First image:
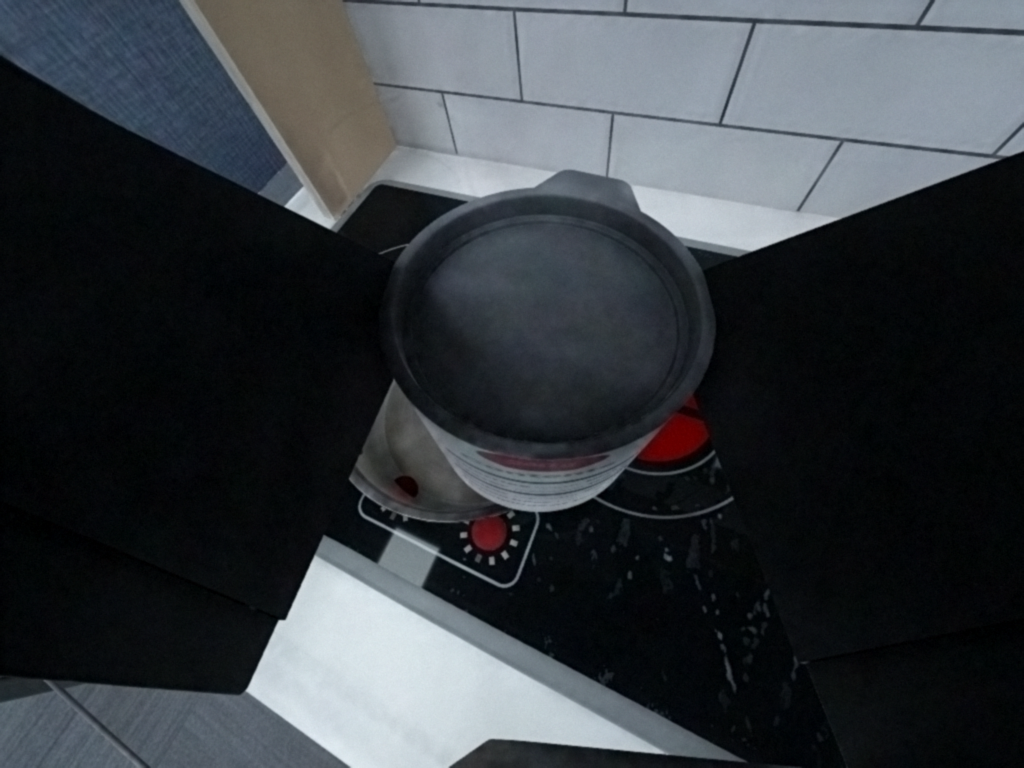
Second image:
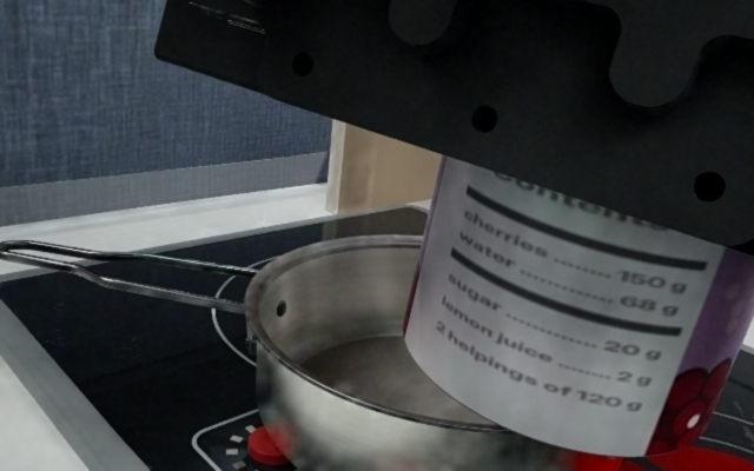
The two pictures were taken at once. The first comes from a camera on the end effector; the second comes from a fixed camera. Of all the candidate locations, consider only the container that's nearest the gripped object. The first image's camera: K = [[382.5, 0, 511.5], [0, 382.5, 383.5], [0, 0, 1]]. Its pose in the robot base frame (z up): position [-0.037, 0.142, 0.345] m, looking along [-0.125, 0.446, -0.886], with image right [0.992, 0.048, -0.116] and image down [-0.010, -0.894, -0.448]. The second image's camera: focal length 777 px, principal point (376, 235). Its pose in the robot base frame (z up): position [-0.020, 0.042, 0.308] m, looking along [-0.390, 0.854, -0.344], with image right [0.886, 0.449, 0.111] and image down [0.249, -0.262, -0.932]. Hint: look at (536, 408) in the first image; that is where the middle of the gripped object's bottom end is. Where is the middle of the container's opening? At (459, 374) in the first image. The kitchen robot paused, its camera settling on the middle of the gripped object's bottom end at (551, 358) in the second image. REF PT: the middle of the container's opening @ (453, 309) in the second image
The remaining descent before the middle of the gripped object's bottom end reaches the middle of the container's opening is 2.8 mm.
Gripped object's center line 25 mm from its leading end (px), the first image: (539, 370)
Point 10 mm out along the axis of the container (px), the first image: (452, 360)
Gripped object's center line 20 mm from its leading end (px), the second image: (579, 272)
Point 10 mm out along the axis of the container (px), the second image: (459, 270)
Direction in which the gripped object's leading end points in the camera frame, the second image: [-0.19, 0.91, 0.37]
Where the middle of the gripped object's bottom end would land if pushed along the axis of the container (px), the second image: (549, 369)
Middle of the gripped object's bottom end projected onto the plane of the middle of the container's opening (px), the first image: (537, 411)

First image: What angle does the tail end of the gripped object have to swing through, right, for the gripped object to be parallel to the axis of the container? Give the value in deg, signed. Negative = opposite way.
-4.6

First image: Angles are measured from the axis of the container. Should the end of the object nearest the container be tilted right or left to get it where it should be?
right

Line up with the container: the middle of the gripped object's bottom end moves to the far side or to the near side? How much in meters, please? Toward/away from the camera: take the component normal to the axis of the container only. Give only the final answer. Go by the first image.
0.0231 m to the far side

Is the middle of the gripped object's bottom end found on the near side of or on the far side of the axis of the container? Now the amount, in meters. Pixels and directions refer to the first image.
0.0231 m to the near side

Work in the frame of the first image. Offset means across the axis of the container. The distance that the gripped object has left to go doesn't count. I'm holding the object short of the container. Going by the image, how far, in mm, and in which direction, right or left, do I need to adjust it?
20.5 mm, left

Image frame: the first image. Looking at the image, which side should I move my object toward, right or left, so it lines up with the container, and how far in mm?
Left, 20.5 mm

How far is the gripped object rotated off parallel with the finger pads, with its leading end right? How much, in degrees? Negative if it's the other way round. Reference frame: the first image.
0.0

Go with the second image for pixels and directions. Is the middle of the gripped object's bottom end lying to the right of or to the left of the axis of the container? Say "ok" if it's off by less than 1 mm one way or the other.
Right

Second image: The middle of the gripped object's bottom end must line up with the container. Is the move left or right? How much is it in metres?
0.0233 m left
